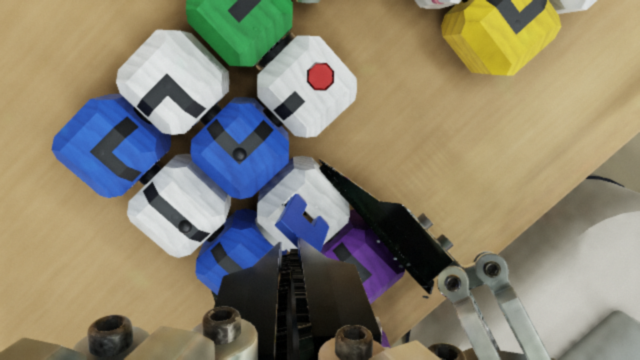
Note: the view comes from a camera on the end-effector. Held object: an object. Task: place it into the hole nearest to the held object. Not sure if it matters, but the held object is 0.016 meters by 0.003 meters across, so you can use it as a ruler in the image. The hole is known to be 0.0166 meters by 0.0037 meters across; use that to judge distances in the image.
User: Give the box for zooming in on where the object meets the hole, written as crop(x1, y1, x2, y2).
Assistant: crop(250, 160, 360, 270)
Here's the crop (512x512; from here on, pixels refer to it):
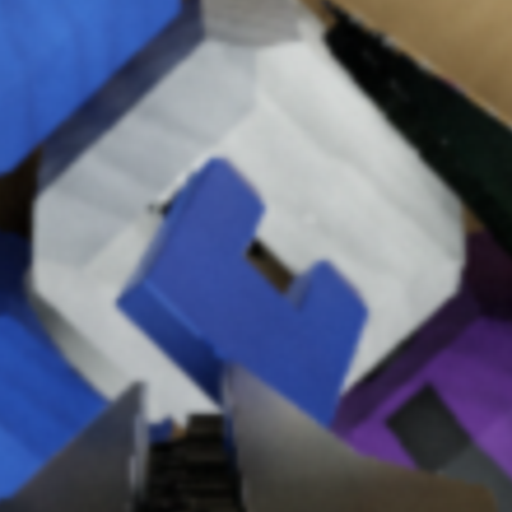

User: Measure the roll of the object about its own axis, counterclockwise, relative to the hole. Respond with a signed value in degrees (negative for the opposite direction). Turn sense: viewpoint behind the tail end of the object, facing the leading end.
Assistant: 1

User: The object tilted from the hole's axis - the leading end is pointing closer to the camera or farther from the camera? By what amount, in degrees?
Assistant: 4 degrees closer

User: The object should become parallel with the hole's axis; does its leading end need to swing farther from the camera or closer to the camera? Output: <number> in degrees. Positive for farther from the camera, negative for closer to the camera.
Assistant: 4

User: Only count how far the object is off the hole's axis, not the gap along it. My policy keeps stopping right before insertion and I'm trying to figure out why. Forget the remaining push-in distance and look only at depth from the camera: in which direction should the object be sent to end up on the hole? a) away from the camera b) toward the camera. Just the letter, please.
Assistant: a

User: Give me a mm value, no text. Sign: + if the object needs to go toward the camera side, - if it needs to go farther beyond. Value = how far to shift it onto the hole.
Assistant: -5.8

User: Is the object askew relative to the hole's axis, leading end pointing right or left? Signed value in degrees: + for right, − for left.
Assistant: 16

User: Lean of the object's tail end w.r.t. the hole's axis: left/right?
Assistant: left

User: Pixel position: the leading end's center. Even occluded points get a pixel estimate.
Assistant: (287, 227)

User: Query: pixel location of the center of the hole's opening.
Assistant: (252, 269)

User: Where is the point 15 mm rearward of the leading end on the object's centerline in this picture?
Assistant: (242, 325)

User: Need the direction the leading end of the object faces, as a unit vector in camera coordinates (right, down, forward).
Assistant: [0.18, -0.37, 0.91]

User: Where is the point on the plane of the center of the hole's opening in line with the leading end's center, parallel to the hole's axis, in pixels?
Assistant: (280, 192)

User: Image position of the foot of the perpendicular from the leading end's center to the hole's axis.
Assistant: (258, 308)

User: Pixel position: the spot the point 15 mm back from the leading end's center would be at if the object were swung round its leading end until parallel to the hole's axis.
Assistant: (301, 304)
